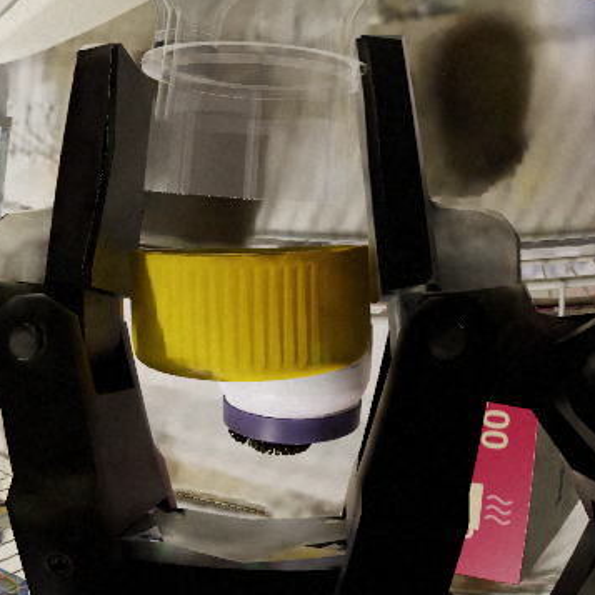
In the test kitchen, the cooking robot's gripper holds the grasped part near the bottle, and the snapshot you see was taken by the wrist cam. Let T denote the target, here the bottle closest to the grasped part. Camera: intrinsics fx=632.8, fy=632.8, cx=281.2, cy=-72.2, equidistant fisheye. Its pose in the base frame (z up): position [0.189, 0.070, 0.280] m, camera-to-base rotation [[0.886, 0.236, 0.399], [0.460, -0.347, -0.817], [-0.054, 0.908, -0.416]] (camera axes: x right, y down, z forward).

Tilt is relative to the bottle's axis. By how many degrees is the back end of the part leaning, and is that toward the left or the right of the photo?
5°, toward the right.

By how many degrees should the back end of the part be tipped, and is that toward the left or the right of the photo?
5°, toward the left.

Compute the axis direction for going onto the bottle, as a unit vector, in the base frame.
[0.00, 0.00, -1.00]

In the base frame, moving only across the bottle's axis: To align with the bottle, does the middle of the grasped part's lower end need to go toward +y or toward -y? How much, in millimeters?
4.2 mm +y

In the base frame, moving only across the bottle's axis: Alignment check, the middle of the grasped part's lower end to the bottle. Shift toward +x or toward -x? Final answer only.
-x

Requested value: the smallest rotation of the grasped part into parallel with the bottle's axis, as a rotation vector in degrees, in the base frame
[5, -3, 0]

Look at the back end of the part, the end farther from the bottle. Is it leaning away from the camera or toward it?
Toward it

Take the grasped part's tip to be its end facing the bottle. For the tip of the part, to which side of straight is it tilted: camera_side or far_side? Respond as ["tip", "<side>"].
["tip", "far_side"]
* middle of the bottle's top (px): (248, 199)
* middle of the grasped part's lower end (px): (248, 250)
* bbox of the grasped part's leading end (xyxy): [129, 244, 367, 254]
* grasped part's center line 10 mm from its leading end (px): (250, 315)
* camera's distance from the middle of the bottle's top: 9.1 cm
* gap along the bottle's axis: 7.7 mm
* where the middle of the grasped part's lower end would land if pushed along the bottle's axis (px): (251, 199)
